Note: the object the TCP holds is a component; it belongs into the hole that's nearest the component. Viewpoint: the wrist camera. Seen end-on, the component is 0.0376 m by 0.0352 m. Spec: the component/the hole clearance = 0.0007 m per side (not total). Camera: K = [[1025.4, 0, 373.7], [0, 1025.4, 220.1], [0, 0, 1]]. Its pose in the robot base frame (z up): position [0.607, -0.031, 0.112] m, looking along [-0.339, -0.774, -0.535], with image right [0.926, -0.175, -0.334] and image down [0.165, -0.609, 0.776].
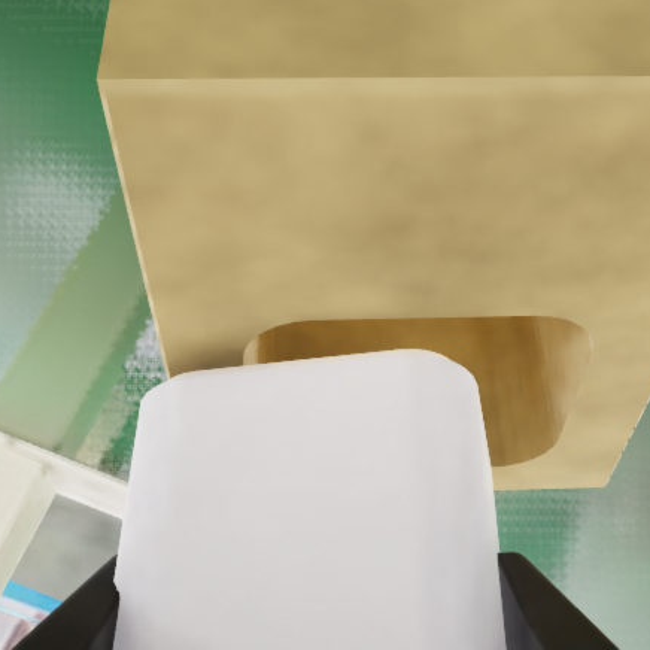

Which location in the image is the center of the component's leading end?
(325,431)
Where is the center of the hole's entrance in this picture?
(412,402)
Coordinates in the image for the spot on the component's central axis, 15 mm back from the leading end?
(323,553)
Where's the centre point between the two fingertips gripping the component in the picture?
(320,597)
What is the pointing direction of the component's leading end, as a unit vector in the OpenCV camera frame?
[-0.02, -0.76, 0.65]
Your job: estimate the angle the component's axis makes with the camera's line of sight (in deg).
61
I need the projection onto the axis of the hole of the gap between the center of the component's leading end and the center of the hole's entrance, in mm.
2.1
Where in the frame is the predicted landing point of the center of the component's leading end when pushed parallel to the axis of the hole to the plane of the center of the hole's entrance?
(325,415)
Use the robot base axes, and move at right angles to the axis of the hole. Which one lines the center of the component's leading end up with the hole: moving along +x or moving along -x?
+x
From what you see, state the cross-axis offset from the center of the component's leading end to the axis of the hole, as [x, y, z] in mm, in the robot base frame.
[9.9, 0.3, -4.1]
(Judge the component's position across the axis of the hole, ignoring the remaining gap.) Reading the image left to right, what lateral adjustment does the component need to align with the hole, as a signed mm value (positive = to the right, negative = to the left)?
+10.5 mm
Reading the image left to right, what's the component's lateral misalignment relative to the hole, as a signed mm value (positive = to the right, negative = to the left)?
-10.5 mm
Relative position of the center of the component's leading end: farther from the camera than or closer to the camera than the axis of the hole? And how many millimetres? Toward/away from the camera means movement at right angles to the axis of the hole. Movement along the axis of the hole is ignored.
1.9 mm farther
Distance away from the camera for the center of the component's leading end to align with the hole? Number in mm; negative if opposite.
-1.9
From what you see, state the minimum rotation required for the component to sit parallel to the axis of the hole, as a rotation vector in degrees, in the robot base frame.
[2, 1, -1]
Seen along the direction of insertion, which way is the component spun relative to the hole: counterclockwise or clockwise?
It's spun counterclockwise.
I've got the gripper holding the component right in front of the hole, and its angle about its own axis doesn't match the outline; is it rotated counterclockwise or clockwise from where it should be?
It's rotated 11° counterclockwise from where it should be.
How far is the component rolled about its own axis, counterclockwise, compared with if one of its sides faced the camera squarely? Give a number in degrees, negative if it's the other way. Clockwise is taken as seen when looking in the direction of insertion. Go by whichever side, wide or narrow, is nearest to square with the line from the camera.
12
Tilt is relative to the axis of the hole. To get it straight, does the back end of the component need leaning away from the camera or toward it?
Away from the camera
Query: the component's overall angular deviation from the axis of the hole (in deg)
3
